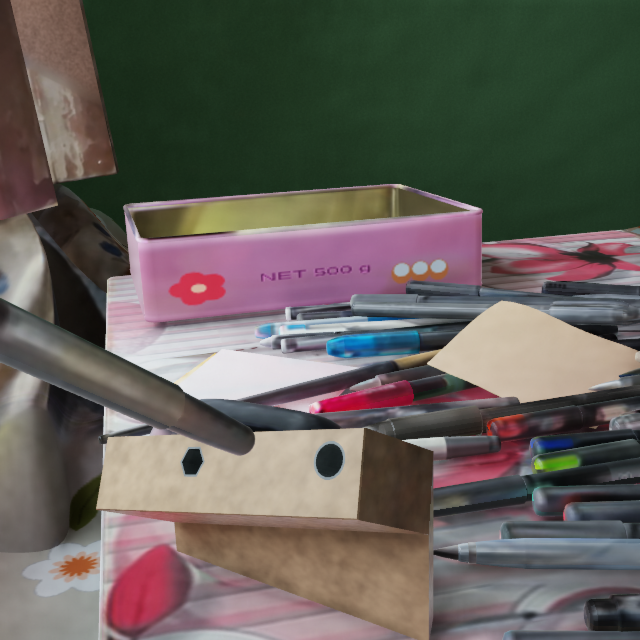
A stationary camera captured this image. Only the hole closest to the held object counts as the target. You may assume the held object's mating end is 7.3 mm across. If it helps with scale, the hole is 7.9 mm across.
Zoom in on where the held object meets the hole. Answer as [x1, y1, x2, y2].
[150, 340, 400, 590]
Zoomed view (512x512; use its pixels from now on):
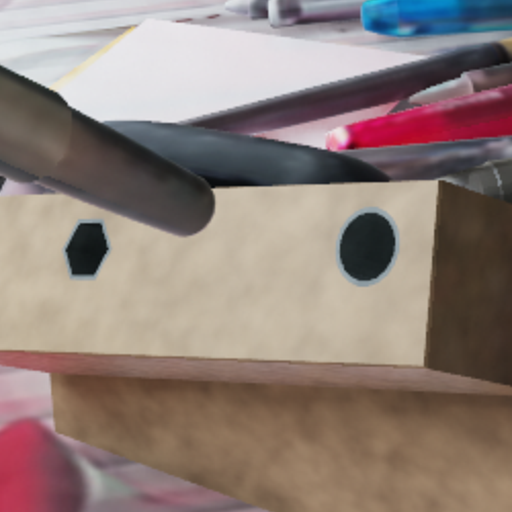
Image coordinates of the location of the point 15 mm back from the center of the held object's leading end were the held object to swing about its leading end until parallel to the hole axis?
(96, 182)
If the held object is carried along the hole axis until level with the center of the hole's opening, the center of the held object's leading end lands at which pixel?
(344, 251)
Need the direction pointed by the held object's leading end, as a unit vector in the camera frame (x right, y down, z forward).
[0.53, 0.38, 0.76]
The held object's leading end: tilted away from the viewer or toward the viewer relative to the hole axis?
away
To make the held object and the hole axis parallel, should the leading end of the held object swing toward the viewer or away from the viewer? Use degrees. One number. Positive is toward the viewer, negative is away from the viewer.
+3
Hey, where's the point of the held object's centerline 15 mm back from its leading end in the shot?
(106, 169)
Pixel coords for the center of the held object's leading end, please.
(196, 210)
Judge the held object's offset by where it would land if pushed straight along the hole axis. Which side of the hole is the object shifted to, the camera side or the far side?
The far side, 3 mm.
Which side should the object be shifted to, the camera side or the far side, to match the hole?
The camera side, 3 mm.
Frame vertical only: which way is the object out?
Toward the bottom
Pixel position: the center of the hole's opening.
(367, 246)
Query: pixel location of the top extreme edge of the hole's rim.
(376, 212)
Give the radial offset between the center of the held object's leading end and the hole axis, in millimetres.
3
